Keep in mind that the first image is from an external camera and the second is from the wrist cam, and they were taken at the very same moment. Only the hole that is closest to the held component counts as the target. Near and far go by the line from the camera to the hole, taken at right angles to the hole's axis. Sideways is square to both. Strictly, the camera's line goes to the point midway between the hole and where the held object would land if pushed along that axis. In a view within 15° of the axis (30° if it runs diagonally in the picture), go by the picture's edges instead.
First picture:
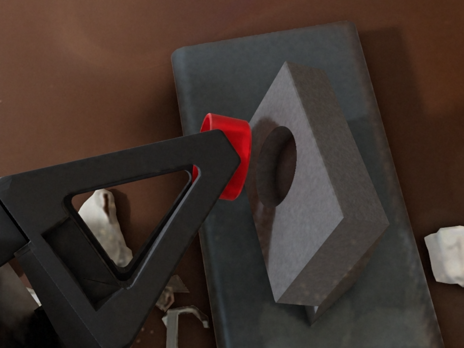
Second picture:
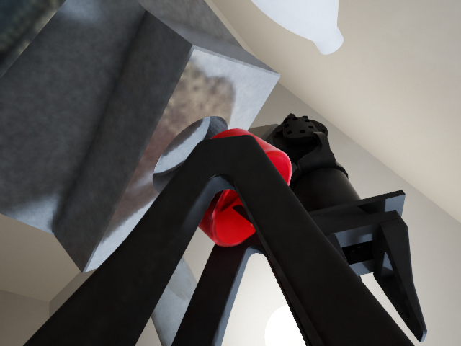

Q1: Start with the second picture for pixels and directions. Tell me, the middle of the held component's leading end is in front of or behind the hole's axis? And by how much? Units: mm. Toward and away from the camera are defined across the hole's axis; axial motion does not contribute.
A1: in front, 4 mm
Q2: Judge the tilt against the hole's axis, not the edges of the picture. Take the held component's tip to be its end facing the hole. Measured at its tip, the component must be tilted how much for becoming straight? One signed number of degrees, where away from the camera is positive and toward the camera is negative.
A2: -12°
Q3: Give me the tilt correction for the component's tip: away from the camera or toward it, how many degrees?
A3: Toward the camera, 12°
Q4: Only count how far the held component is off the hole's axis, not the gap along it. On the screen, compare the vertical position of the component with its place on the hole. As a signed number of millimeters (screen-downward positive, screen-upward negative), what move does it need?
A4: +2 mm
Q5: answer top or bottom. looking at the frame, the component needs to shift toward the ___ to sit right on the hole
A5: bottom
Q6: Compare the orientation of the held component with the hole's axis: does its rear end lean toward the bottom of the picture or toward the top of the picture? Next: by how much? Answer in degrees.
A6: up, 4°
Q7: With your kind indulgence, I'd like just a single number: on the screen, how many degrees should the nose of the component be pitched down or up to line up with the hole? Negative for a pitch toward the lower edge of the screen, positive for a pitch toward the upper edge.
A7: +4°
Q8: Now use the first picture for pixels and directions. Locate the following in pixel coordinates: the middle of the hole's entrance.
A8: [275, 166]
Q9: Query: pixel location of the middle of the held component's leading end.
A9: [240, 161]
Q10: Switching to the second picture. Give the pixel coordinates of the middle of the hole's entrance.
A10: [192, 157]
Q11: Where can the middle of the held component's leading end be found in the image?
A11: [218, 173]
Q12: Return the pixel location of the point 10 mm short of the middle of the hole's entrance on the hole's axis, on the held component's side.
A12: [213, 176]
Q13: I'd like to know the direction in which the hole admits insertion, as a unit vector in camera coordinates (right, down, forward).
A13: [-0.69, -0.62, 0.37]
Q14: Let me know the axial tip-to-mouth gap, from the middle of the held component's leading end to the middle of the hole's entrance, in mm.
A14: 12 mm
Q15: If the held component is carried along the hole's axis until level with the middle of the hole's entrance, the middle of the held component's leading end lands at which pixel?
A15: [191, 149]
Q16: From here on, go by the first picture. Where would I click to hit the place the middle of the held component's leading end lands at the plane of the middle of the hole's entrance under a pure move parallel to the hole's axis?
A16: [269, 166]
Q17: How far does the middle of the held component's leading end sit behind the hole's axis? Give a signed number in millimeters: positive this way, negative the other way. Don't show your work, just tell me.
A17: 5
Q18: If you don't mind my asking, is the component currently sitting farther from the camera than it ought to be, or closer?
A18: farther
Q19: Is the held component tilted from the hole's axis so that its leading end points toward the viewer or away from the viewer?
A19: toward
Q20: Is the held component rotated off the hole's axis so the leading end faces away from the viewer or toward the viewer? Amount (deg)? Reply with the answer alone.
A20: toward, 13°
